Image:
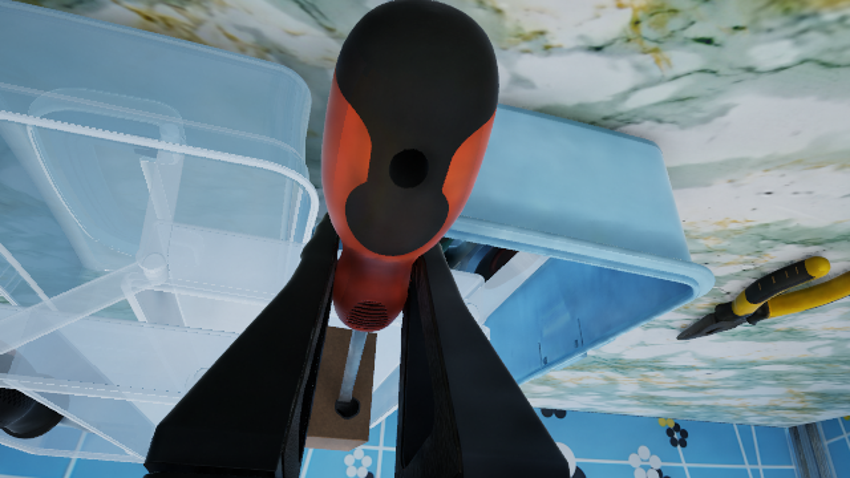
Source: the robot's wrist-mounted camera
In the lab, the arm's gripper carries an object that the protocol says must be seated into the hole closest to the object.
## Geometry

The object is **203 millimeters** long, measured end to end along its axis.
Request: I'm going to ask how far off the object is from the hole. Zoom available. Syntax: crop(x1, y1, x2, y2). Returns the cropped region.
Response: crop(270, 338, 410, 478)
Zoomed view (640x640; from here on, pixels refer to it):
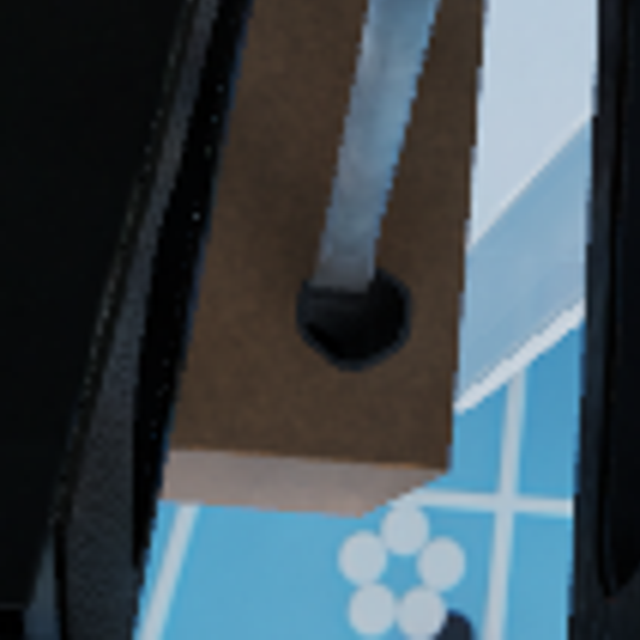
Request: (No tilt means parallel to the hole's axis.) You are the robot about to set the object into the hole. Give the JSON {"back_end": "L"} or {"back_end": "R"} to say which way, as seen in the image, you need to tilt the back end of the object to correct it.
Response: {"back_end": "R"}
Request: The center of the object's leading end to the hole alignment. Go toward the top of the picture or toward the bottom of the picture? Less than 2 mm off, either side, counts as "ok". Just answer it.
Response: ok
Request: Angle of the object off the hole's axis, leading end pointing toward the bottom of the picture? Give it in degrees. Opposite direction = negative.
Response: +7
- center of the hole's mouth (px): (355, 311)
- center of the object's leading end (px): (335, 297)
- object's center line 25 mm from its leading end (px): (353, 215)
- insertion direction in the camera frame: [-0.33, 0.43, 0.84]
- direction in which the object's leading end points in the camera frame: [-0.19, 0.55, 0.81]
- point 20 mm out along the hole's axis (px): (398, 275)
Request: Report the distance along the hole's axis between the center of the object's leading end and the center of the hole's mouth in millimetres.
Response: Hard to tell from nearly end-on: roughly 0 to 12 mm. A look from the side would settle it.
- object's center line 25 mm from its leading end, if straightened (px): (389, 249)
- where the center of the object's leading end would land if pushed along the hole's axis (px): (330, 302)
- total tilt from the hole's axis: 10°
